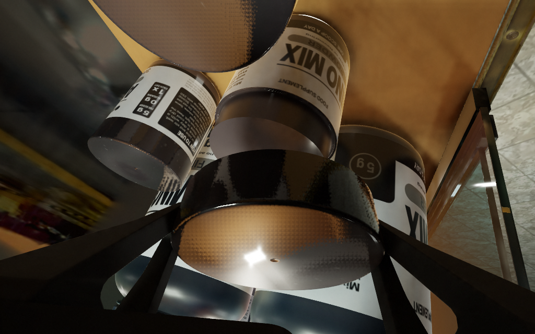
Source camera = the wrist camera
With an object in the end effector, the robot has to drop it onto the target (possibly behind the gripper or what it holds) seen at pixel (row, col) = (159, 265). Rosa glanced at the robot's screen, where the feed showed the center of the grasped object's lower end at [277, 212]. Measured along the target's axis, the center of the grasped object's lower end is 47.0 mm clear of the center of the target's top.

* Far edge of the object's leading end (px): [264, 249]
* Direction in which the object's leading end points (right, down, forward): [0.07, -0.75, 0.66]
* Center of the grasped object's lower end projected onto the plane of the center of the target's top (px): [296, 141]
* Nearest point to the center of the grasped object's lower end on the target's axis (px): [244, 221]
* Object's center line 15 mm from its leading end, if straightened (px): [269, 241]
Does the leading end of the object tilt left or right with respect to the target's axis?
Left
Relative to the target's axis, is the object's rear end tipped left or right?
Right
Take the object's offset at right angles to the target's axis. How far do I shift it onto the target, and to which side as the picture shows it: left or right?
15.5 mm to the left
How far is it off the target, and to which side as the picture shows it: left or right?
15.5 mm to the right
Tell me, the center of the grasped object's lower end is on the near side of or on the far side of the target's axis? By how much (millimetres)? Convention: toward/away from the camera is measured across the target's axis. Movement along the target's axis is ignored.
29.8 mm to the near side
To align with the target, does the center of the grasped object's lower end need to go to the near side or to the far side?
Far side
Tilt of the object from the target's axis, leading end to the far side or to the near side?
Far side
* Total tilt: 15°
